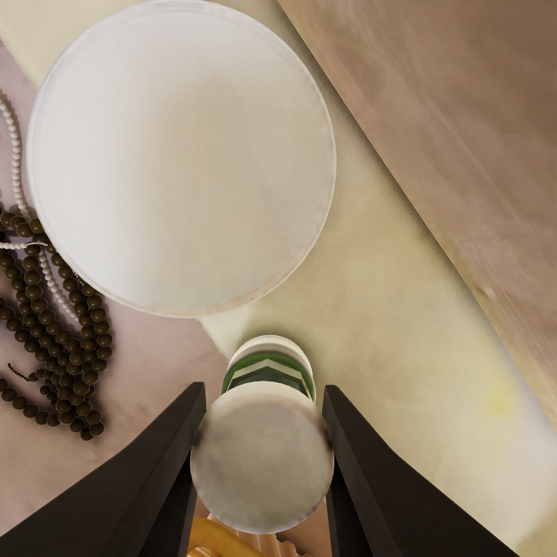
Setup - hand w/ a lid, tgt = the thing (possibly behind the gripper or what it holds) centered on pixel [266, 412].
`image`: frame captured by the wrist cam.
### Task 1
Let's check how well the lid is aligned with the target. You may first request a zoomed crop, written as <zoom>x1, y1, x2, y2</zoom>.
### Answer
<zoom>150, 310, 380, 540</zoom>
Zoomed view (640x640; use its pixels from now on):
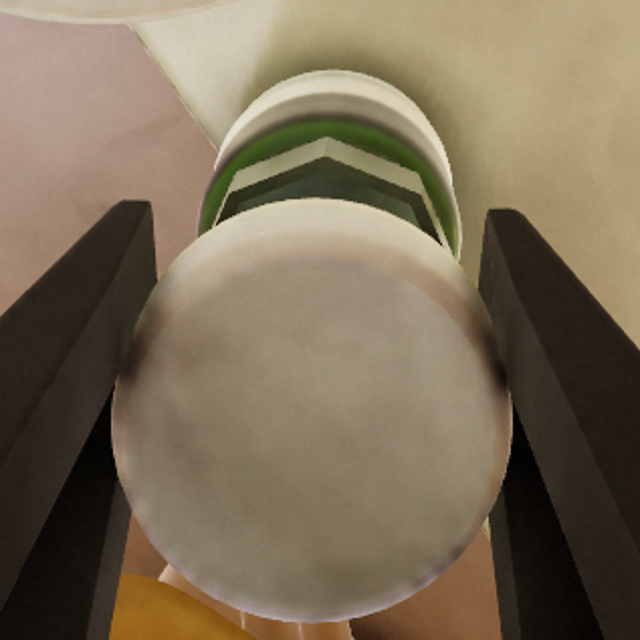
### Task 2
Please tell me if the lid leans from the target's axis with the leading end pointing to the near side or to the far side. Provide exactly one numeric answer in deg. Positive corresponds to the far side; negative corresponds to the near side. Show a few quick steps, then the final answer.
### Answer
If it were straight, the lid would be seen about 30° from end-on
It's seen about 26° from end-on
Its rear end leans 30 - 26 = 4° to the near side, so its leading end points to the far side
Final answer: 4
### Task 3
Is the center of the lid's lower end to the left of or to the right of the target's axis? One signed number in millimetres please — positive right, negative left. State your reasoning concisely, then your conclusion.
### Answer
Leading end at (315,380), target at (324,284)
Gap along the axis ≈ 17.5 mm
Pushed straight on, it lands at (322,288)
Its miss has a component of 1.9 px left
Scale that way ≈ 9.75 px/mm
Offset = 1.9 / 9.75 = 0.2 mm
Final answer: -0.2
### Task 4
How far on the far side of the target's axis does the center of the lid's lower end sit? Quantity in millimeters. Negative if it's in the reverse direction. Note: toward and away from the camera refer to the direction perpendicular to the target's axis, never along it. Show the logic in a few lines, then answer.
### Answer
Leading end at (315,380), target at (324,284)
Gap along the axis ≈ 17.5 mm
Pushed straight on, it lands at (322,288)
Its miss has a component of 3.3 px to the far side
Scale that way ≈ 9.21 px/mm
Offset = 3.3 / 9.21 = 0.4 mm
Final answer: 0.4
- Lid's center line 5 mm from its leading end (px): (313,409)
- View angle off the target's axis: 26 degrees
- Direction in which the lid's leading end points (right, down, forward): [-0.01, -0.07, 1.00]
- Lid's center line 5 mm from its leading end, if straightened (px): (312,413)
